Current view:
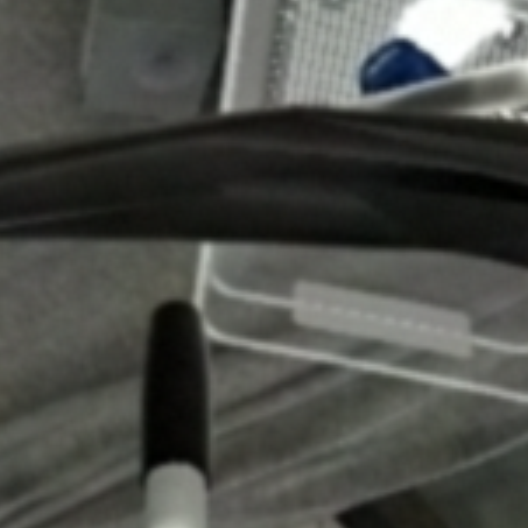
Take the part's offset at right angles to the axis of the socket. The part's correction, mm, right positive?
-2.9 mm
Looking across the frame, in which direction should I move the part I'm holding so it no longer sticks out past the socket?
To the left.
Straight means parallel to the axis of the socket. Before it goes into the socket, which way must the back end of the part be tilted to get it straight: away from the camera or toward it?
The back end must be tilted 20° away from the camera.
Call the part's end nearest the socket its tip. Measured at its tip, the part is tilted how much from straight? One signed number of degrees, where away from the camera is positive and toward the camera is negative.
+20°
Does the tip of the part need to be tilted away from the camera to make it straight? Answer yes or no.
no
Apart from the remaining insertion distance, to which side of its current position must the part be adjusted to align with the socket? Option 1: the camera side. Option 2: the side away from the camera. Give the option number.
1
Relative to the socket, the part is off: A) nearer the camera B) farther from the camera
B
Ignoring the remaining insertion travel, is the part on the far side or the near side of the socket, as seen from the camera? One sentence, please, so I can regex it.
It is on the far side.
